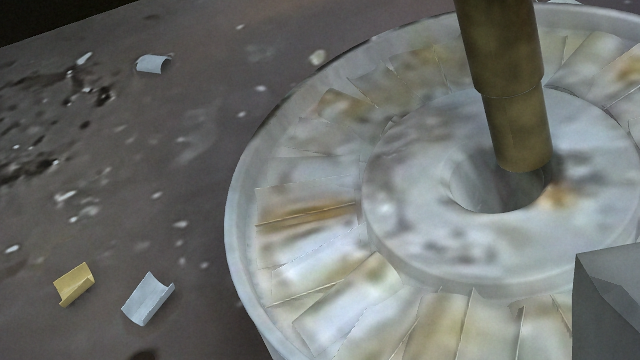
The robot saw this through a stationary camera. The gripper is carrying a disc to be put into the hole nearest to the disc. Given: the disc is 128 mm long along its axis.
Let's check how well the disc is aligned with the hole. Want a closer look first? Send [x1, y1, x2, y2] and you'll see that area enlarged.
[320, 0, 620, 300]
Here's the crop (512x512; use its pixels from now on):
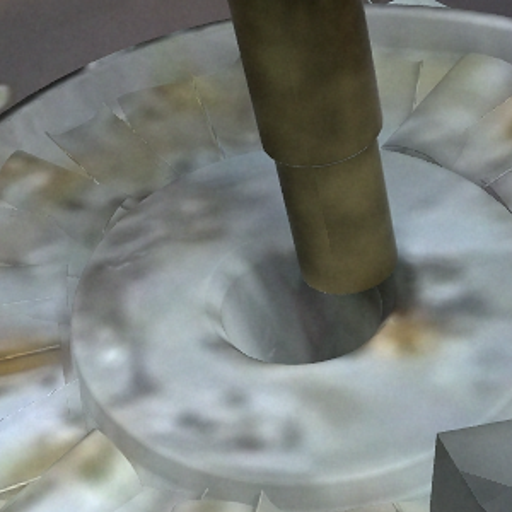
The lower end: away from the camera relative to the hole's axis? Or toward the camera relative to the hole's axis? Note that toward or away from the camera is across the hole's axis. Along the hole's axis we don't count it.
Away
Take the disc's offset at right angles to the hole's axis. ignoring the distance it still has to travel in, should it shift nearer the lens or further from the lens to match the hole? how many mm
nearer the lens, 3.3 mm
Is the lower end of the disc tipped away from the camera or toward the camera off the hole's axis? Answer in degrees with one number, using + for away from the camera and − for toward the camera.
-7
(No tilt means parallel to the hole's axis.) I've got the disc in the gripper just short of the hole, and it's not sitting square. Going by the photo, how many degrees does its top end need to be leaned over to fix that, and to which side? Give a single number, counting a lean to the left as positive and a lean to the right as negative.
-6°
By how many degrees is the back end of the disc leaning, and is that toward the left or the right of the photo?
6°, toward the left.
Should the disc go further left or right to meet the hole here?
left
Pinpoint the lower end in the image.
[349, 264]
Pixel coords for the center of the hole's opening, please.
[298, 293]
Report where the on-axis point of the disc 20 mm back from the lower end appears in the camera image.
[324, 144]
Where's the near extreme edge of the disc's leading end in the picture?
[351, 294]
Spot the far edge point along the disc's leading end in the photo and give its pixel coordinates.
[346, 236]
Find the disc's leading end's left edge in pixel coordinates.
[300, 272]
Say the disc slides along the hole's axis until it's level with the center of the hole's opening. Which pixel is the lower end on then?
[349, 272]
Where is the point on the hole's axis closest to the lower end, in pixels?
[297, 285]
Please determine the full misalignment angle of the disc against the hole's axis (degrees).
9
